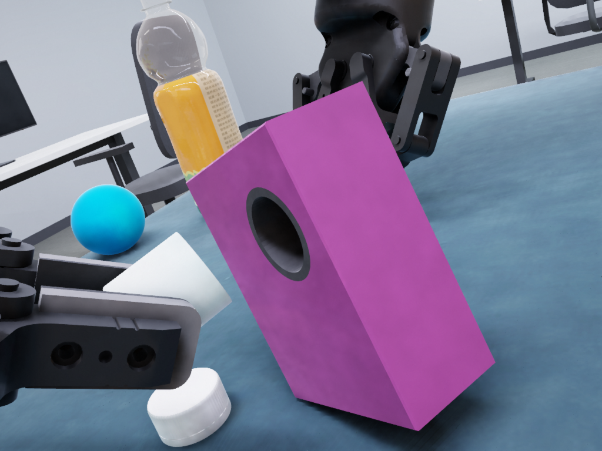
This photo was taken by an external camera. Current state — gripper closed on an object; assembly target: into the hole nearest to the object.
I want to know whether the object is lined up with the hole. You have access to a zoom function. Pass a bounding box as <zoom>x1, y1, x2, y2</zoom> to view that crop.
<zoom>140, 120, 350, 330</zoom>
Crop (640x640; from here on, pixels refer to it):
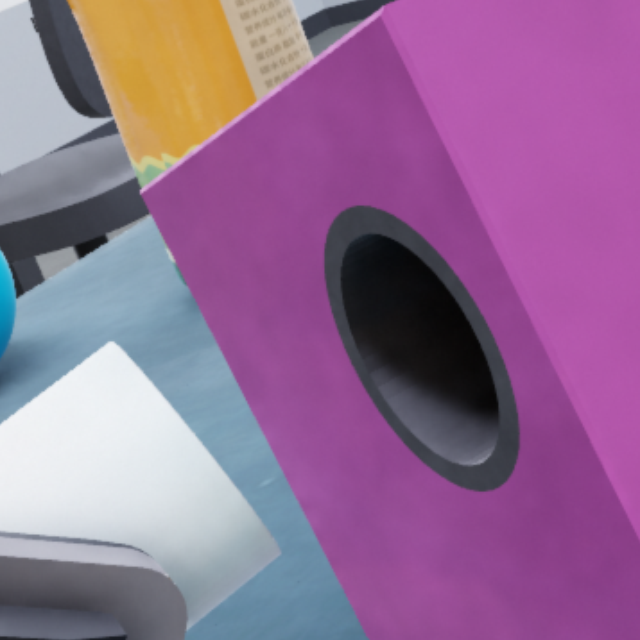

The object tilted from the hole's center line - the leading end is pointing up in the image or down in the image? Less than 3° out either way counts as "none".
Up

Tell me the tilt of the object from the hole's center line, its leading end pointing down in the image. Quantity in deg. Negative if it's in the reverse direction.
-10

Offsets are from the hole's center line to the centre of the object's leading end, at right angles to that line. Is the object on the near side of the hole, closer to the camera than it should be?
Yes

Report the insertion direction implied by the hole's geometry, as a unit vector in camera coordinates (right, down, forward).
[0.77, -0.43, 0.48]

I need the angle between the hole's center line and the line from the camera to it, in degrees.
64°

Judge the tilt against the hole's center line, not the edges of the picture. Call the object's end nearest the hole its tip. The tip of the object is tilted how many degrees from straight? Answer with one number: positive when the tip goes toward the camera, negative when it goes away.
+15°

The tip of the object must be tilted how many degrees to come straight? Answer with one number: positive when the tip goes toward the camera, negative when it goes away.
-15°

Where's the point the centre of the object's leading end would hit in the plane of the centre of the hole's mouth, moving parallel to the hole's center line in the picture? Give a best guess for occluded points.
[415, 329]

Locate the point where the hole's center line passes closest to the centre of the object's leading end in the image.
[201, 469]

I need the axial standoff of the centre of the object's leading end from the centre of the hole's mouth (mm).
25.4 mm

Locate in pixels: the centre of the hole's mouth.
[416, 351]

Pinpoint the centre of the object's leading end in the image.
[197, 447]

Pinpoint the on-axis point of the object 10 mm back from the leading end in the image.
[109, 516]

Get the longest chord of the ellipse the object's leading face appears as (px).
271 px

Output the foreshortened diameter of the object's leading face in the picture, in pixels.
12 px

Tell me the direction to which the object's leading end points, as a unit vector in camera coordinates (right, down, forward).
[0.76, -0.61, 0.22]

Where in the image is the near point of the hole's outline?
[469, 323]

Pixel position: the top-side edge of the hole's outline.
[355, 238]
